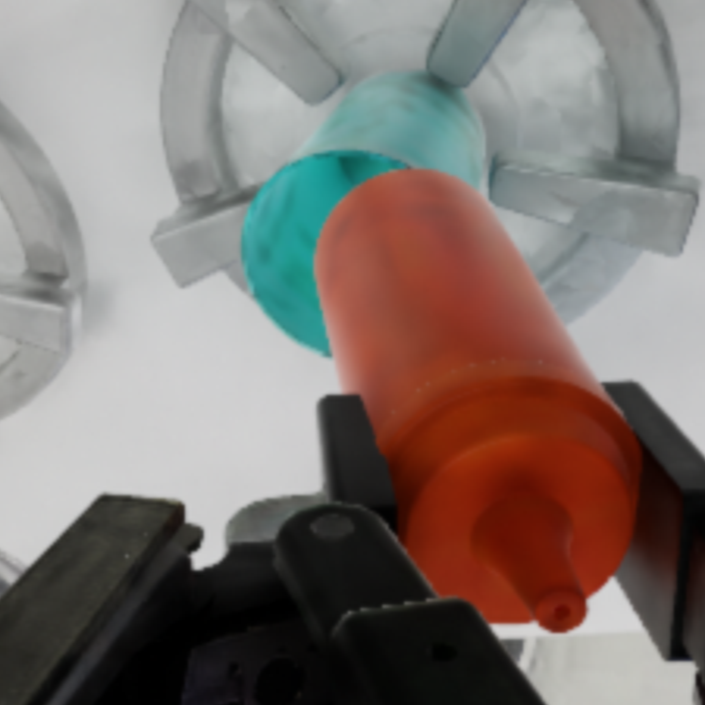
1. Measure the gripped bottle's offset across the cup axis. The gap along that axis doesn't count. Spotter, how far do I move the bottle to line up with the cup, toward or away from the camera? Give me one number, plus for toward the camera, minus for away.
-14 mm
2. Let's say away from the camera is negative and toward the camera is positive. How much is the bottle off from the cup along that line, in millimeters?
+14 mm
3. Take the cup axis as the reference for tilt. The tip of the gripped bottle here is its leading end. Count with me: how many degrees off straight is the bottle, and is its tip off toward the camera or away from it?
13 degrees, away from the camera.
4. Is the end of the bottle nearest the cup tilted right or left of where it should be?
left
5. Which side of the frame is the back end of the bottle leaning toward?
Right
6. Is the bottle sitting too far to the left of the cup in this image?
No
